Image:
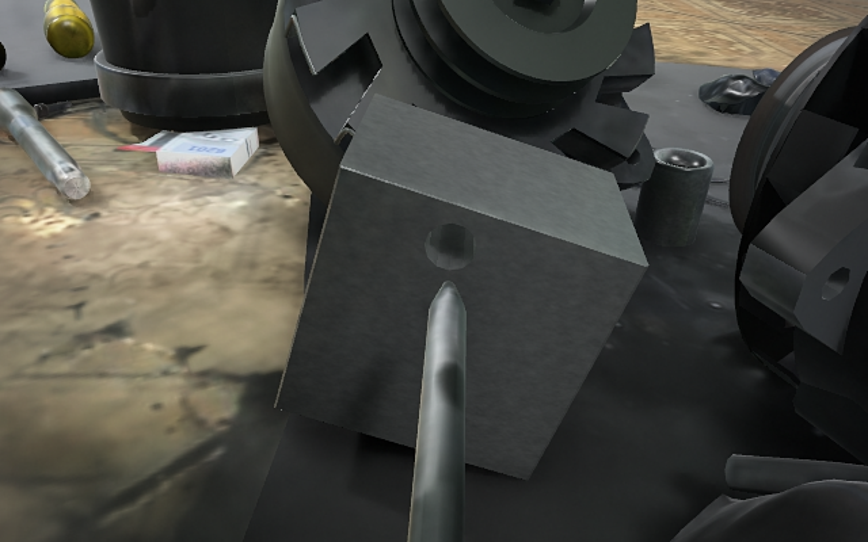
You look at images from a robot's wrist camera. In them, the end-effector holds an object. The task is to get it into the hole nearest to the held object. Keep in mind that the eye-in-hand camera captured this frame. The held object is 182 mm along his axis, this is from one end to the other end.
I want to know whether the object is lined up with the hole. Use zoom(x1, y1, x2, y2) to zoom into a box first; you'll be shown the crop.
zoom(340, 130, 590, 380)
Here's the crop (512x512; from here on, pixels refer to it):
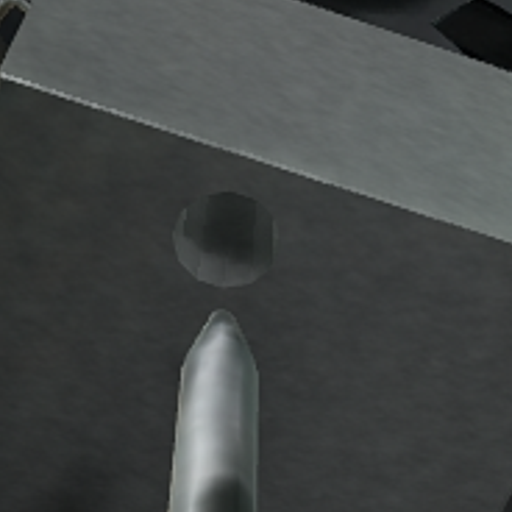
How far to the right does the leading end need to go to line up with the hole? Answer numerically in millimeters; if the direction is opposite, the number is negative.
-0.3
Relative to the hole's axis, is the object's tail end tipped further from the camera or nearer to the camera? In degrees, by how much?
1° nearer
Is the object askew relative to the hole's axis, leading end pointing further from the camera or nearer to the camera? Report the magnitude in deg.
1° further
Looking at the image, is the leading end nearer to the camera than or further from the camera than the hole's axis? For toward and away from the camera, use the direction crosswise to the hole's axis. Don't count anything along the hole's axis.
nearer
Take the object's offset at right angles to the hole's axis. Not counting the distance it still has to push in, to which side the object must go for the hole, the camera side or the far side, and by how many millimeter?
To the far side, 4.8 mm.
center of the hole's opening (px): [226, 240]
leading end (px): [222, 319]
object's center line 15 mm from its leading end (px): [217, 414]
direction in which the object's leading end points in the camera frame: [0.04, -0.49, 0.87]
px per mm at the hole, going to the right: 9.6
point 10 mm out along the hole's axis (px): [221, 288]
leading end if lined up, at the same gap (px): [213, 364]
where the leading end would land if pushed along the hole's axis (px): [234, 199]
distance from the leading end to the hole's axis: 4.9 mm
